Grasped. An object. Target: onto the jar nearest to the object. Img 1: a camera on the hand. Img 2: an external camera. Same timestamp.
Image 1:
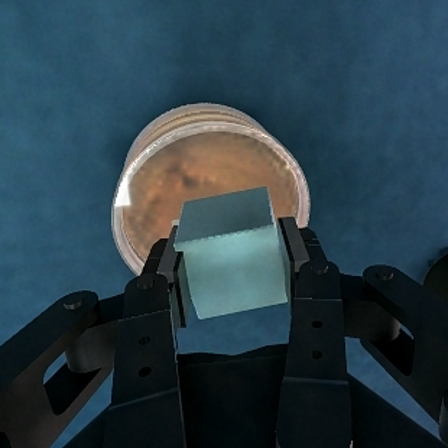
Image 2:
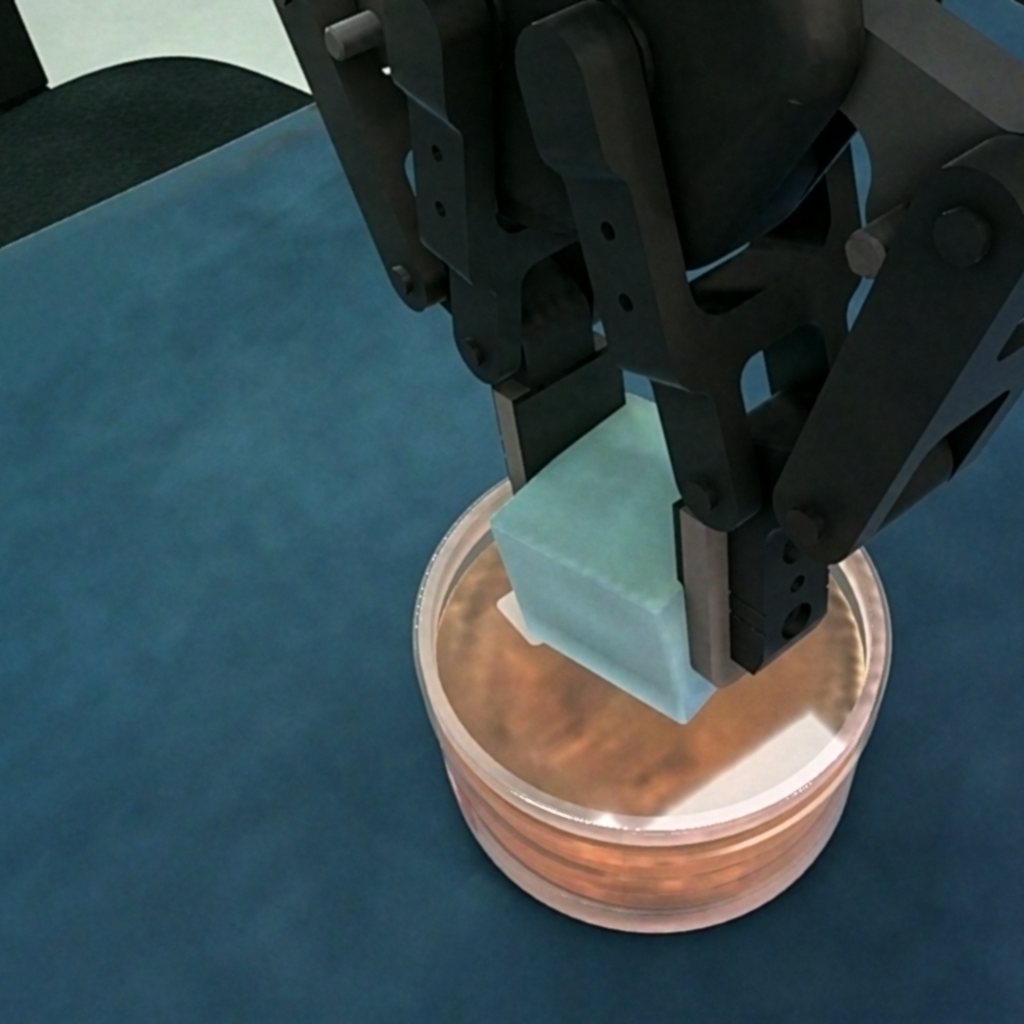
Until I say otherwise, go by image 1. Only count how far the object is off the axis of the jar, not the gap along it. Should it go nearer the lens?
Yes
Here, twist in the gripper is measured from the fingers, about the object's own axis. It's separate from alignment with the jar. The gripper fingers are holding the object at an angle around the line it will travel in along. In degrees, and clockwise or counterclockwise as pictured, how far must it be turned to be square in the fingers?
8 degrees, clockwise
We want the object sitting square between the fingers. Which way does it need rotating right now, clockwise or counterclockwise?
It needs rotating clockwise, by 8°.
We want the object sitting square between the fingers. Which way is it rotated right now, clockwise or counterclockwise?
Right now it's rotated counterclockwise, by 8°.
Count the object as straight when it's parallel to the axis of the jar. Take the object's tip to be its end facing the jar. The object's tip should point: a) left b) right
a
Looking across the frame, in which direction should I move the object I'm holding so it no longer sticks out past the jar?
To the left.
